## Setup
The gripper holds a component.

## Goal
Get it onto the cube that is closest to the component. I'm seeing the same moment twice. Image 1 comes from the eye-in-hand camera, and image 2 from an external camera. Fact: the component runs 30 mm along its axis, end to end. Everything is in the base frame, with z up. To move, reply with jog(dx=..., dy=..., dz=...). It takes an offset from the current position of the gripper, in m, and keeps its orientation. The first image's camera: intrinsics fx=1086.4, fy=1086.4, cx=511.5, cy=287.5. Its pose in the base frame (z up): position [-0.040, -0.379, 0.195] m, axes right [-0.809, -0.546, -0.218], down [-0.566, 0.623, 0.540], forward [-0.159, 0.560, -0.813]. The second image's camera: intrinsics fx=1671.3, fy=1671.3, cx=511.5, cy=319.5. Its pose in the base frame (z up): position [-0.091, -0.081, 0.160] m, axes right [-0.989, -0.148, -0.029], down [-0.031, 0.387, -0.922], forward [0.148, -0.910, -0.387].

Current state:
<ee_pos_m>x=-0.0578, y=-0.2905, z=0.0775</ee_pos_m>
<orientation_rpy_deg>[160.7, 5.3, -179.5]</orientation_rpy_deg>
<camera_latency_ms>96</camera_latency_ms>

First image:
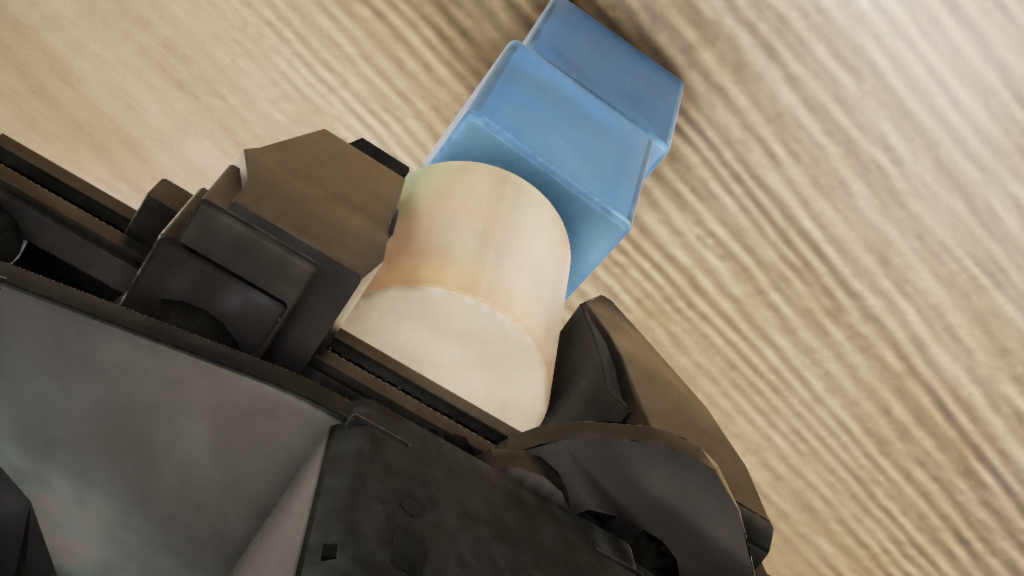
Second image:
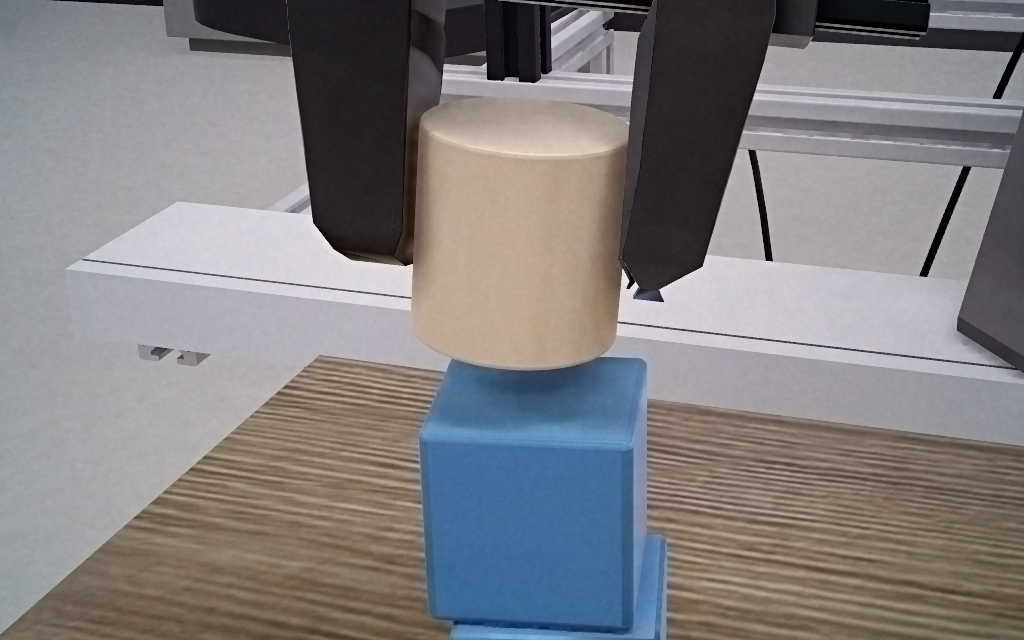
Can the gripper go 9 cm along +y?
jog(dx=0.0000, dy=0.0900, dz=0.0000)
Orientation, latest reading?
[160.7, 5.3, -179.5]
